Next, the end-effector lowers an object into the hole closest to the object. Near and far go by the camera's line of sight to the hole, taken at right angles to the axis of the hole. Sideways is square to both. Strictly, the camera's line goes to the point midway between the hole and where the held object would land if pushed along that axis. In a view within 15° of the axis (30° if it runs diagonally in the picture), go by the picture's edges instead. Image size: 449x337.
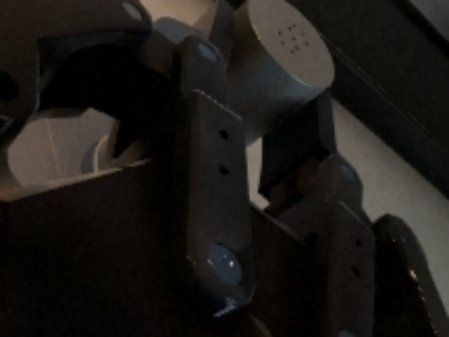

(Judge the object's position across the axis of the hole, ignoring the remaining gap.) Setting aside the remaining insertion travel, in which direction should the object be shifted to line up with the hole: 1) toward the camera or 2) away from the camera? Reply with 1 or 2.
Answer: 2
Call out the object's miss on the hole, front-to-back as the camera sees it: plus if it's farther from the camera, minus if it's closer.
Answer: -3.2 mm
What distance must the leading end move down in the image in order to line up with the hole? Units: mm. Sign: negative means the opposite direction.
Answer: -0.3
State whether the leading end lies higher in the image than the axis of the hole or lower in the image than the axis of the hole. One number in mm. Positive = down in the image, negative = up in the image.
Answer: 0.3
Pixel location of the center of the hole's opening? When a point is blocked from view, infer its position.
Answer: (124, 181)
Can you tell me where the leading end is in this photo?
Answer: (133, 174)
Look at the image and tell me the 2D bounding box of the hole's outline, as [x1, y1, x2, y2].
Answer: [80, 139, 164, 226]
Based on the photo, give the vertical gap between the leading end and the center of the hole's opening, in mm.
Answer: 9.5 mm
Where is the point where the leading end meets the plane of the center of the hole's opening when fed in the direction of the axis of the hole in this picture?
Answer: (119, 186)
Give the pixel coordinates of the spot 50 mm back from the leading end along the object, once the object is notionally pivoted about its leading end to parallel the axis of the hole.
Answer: (222, 98)
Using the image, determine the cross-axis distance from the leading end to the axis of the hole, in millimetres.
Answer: 3.2 mm
